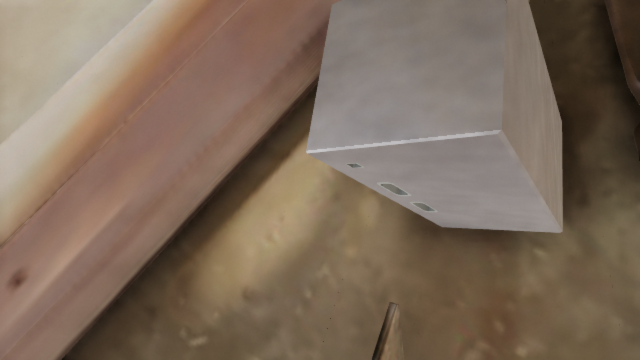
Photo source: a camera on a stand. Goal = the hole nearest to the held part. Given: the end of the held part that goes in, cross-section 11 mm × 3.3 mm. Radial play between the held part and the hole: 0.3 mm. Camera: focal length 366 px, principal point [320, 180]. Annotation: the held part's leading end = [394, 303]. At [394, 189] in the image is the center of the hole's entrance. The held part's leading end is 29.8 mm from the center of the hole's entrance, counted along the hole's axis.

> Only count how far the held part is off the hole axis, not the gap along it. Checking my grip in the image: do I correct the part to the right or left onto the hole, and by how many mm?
Left, 3.0 mm

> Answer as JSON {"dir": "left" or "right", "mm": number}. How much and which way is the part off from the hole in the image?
{"dir": "right", "mm": 3.0}

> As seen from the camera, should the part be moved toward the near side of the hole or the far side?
far

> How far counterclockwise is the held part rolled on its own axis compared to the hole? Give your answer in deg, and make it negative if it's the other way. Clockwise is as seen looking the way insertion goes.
+11

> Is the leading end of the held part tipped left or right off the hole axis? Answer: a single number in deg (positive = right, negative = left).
+1

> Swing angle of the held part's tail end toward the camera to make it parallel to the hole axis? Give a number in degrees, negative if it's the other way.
+4

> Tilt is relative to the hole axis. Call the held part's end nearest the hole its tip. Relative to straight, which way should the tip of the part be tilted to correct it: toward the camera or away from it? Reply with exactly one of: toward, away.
away
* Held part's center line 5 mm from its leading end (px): [391, 324]
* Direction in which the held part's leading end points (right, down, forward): [0.16, -0.97, 0.18]
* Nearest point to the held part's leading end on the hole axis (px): [382, 300]
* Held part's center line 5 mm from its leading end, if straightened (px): [392, 324]
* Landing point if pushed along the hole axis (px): [406, 188]
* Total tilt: 4°
